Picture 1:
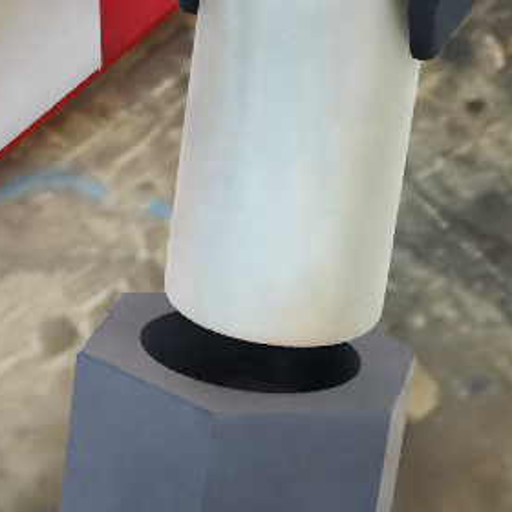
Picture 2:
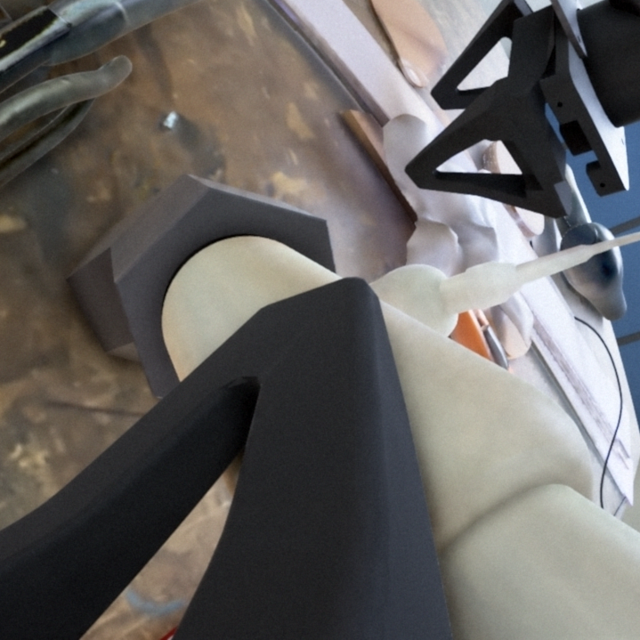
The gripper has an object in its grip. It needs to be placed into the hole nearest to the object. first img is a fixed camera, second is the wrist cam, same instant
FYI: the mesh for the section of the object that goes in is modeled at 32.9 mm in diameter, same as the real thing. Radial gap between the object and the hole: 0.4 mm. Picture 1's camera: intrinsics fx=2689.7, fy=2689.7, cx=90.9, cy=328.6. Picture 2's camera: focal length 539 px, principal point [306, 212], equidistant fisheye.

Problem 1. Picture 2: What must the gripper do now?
Shift the object 1.4 mm right and 1.8 mm down in the image. Then push it straight in.
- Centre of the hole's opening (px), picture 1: [250, 348]
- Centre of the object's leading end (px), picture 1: [271, 307]
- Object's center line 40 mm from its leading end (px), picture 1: [306, 53]
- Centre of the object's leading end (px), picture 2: [241, 314]
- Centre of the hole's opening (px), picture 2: [239, 310]
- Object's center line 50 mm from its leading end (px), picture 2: [357, 441]
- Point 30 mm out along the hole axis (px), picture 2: [287, 368]
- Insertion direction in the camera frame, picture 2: [-0.37, -0.16, 0.92]
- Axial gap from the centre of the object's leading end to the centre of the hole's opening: 7.2 mm
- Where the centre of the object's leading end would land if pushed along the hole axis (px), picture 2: [233, 303]
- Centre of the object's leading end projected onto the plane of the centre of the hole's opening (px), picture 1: [265, 352]
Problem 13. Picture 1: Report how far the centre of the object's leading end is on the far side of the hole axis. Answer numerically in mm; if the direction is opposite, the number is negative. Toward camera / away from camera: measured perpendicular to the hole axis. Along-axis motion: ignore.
-0.4
